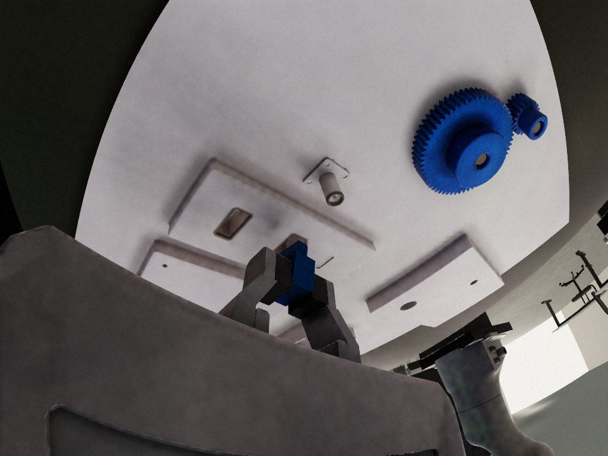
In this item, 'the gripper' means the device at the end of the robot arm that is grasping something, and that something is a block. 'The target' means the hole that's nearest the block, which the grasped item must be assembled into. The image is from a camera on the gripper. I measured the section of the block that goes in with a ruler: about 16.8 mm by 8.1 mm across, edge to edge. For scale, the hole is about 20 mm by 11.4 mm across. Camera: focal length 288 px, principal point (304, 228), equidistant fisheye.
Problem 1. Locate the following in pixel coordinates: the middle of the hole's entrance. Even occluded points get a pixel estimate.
(289, 248)
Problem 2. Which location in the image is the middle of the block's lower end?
(294, 250)
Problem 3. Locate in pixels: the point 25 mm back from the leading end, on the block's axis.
(288, 293)
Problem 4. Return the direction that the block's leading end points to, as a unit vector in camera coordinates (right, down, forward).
[0.08, -0.74, 0.66]
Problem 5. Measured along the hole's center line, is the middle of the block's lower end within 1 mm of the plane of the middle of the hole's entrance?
no
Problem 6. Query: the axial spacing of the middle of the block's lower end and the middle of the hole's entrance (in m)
0.011 m
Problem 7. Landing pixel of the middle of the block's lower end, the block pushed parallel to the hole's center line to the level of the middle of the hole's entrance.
(291, 234)
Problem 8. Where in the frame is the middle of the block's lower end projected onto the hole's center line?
(292, 264)
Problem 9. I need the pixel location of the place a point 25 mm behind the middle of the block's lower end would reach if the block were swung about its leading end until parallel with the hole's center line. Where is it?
(302, 293)
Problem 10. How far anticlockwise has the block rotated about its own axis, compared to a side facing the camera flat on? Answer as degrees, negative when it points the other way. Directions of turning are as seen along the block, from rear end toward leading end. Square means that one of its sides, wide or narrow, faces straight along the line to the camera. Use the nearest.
-34
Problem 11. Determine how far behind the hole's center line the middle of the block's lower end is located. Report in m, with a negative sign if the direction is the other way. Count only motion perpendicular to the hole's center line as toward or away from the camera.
-0.012
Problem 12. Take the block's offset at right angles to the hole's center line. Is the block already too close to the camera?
Yes
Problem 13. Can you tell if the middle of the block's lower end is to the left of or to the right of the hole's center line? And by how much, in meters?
right, 0.002 m
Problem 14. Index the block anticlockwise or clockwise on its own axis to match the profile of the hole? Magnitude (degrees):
clockwise, 1 degree
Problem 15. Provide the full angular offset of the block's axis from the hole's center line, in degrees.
14 degrees
